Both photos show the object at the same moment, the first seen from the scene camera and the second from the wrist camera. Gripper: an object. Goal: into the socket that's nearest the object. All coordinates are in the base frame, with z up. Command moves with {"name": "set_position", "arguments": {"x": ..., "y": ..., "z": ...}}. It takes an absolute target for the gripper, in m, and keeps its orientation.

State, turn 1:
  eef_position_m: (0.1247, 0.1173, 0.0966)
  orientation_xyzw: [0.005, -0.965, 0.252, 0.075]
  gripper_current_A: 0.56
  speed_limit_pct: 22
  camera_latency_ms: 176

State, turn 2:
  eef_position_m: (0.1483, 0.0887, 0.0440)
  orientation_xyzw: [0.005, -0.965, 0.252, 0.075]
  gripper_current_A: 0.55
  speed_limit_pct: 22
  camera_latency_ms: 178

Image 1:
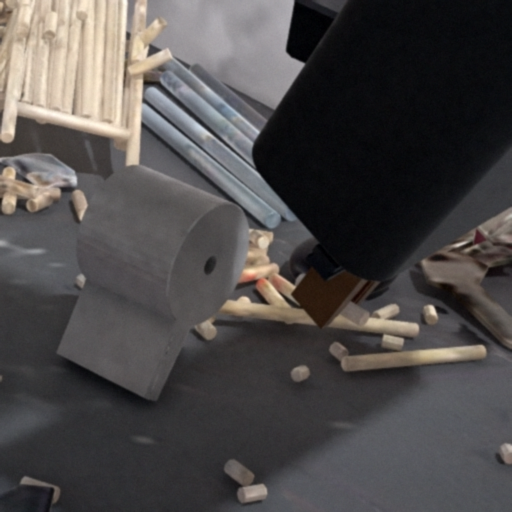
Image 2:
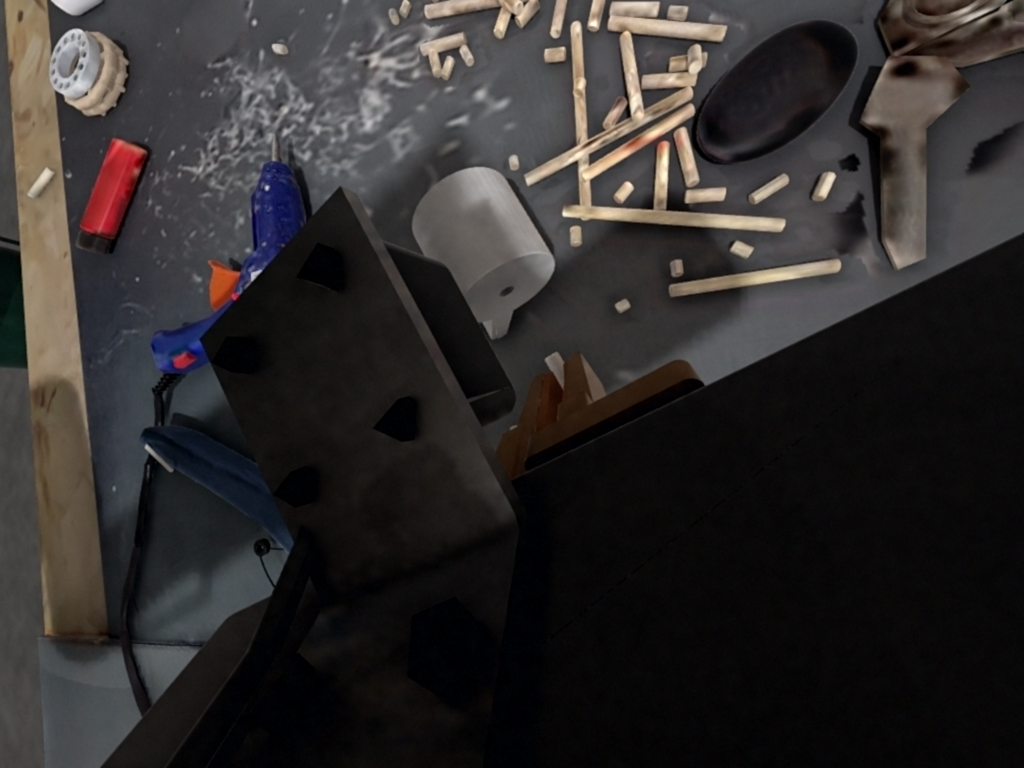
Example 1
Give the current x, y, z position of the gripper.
(0.1483, 0.0887, 0.0440)
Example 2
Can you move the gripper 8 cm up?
{"name": "set_position", "arguments": {"x": 0.1483, "y": 0.0887, "z": 0.1240}}
